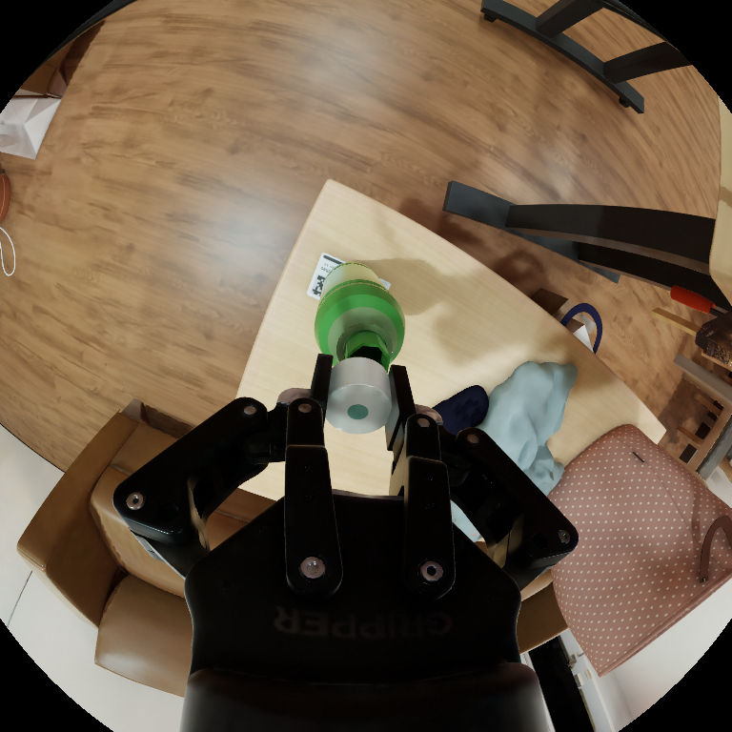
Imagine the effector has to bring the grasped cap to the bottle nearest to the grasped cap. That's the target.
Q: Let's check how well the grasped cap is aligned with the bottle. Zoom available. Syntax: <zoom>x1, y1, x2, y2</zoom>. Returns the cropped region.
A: <zoom>290, 310, 410, 430</zoom>
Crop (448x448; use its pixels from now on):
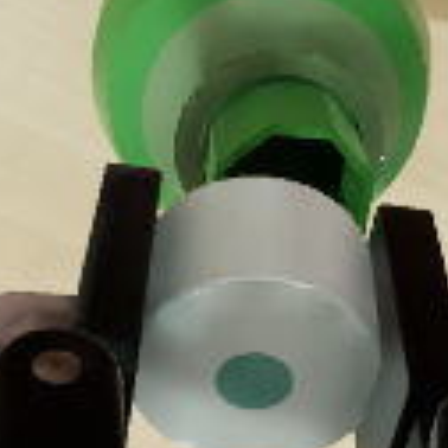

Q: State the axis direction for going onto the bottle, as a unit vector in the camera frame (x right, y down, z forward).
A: [-0.09, -0.43, 0.90]

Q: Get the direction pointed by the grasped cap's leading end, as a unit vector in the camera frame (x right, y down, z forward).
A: [-0.01, -0.58, 0.81]

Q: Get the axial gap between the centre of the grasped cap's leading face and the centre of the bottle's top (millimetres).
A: 18.7

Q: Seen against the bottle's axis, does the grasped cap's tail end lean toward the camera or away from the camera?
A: away

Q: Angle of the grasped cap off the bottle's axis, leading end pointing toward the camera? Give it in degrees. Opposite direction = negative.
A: 9

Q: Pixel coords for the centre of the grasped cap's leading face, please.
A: (255, 270)

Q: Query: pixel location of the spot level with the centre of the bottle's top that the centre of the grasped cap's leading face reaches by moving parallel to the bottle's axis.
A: (246, 207)

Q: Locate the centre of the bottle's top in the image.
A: (292, 202)

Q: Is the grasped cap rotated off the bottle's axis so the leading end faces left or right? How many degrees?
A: 6° right

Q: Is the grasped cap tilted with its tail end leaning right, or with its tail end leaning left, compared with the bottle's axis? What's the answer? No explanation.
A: left
